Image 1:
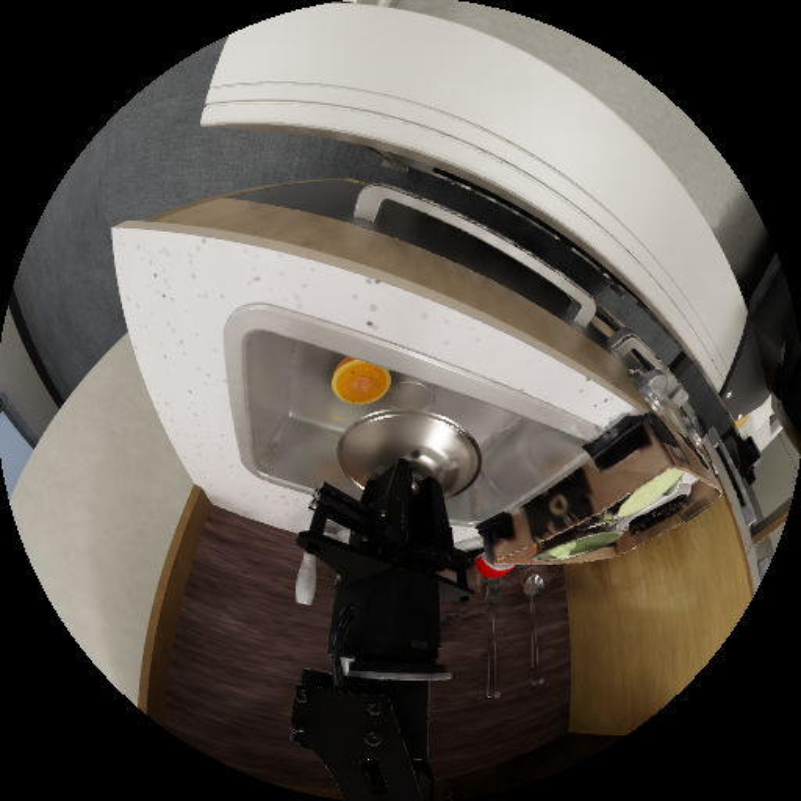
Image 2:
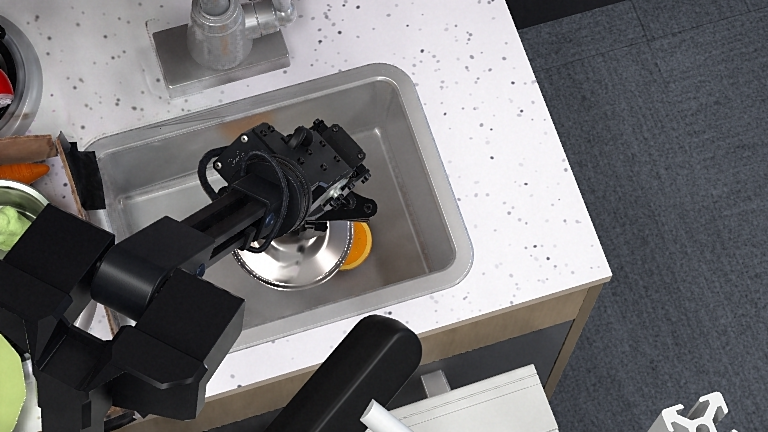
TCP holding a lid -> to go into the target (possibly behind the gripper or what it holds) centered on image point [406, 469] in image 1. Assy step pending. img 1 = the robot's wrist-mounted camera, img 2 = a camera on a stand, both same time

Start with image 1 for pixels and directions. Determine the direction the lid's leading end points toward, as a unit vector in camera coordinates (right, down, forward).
[0.11, -0.60, 0.79]
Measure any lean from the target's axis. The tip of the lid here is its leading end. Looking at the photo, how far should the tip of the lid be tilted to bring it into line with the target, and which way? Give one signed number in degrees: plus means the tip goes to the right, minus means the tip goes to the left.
-3°
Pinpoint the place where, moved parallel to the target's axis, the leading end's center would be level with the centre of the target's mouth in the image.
(409, 453)
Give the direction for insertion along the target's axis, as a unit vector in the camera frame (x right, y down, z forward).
[0.07, -0.71, 0.70]
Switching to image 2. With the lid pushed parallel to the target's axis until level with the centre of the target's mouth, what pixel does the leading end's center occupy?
(289, 232)
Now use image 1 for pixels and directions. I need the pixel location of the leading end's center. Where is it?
(408, 462)
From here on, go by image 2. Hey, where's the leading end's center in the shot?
(289, 229)
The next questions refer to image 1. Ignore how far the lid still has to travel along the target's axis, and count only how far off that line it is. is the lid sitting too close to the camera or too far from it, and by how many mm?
too close to the camera, 19.9 mm
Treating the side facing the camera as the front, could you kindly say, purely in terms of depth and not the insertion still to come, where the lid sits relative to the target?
In front of it
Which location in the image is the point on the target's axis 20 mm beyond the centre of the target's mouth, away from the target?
(404, 496)
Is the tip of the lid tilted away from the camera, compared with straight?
Yes
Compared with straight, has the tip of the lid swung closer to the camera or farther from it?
farther
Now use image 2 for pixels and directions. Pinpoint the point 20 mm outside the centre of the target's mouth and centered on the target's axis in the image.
(272, 199)
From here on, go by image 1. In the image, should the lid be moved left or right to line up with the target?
Left
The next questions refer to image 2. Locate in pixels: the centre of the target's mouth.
(273, 210)
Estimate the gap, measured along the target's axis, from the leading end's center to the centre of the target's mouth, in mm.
7.0 mm
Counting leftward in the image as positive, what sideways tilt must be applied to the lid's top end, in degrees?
7°
